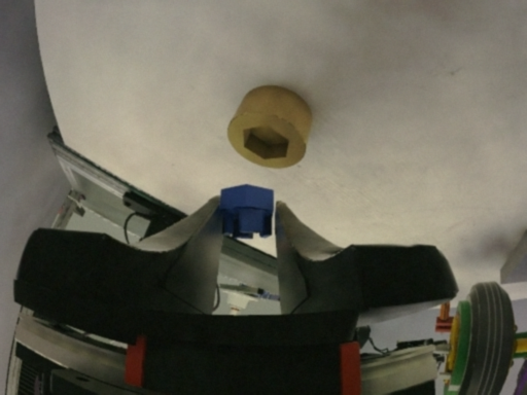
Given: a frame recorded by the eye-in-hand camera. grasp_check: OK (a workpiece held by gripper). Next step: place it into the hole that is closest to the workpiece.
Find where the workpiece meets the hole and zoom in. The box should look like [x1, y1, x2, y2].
[160, 100, 320, 260]
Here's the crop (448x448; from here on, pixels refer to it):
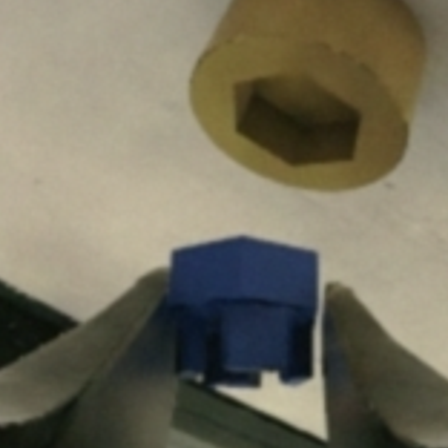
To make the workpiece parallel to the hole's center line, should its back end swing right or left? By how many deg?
17 degrees left
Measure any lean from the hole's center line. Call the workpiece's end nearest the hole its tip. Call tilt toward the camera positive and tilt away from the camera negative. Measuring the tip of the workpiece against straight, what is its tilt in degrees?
+7°
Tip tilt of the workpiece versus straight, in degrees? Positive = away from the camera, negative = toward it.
-7°
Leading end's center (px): (246, 263)
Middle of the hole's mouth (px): (295, 122)
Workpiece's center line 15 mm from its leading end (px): (244, 334)
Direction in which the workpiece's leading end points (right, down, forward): [0.01, -0.95, 0.31]
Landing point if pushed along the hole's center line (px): (295, 128)
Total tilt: 18 degrees
